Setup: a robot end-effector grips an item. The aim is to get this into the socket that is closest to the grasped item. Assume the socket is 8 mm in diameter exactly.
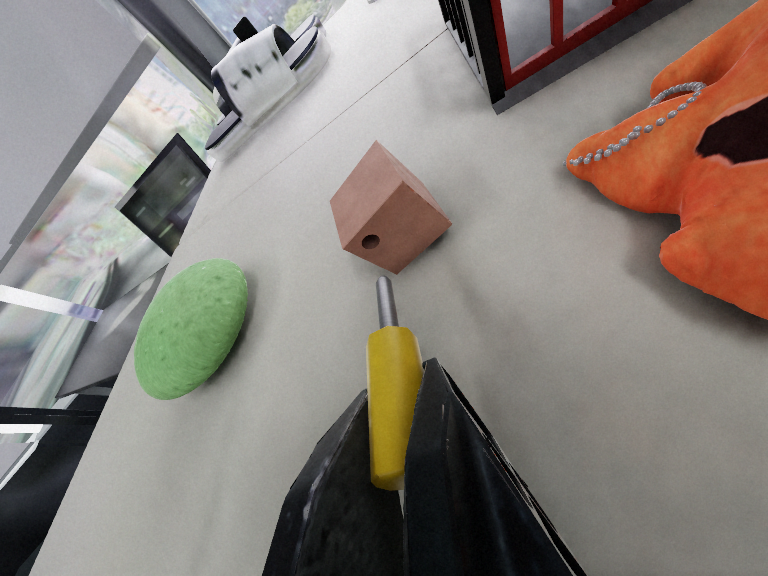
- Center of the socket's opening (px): [370, 242]
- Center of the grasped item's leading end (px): [383, 278]
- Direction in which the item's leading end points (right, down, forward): [-0.08, -0.66, 0.74]
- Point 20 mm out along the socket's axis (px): [383, 276]
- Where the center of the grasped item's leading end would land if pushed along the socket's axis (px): [369, 242]
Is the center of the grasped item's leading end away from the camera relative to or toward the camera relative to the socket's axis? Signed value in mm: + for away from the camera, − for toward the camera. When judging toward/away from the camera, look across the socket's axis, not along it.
0.0
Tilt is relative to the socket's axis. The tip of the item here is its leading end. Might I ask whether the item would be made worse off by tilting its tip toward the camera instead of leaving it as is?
No
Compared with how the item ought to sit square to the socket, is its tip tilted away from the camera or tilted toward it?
Away from the camera
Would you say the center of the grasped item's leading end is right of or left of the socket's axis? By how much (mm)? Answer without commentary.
Left, 0.6 mm
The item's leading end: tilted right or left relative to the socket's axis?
Right
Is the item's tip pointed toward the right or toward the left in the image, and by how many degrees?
Toward the right, 8°
